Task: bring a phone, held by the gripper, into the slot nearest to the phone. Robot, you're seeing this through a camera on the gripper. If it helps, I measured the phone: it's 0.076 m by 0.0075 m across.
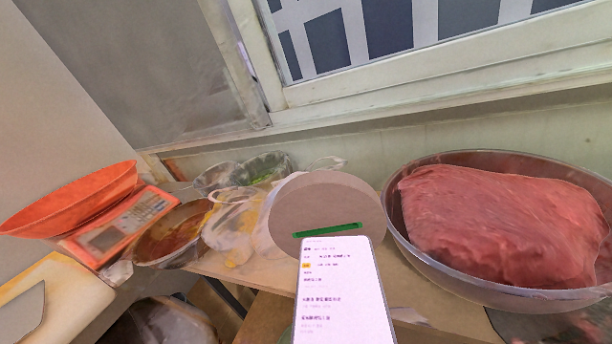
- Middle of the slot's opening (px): (326, 230)
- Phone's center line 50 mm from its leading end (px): (337, 279)
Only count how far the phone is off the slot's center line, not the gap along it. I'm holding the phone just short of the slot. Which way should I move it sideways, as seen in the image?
Left.
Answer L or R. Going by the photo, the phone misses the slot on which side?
R
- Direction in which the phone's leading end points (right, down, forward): [0.06, -0.52, 0.85]
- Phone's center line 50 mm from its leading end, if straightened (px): (337, 280)
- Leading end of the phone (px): (334, 237)
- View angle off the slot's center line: 48°
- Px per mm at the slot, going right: 0.8
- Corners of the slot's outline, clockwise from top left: (294, 232), (357, 222), (358, 227), (297, 237)
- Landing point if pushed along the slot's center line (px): (334, 225)
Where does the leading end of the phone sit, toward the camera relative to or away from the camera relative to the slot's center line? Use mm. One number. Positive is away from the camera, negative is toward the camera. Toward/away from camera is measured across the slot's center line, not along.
-8.7
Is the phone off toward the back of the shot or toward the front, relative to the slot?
Toward the front
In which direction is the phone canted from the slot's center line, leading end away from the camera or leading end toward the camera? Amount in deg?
Away, 1°
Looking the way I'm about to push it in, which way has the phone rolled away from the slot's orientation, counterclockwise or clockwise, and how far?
Clockwise, 10°.
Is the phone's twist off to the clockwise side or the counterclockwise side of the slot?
clockwise
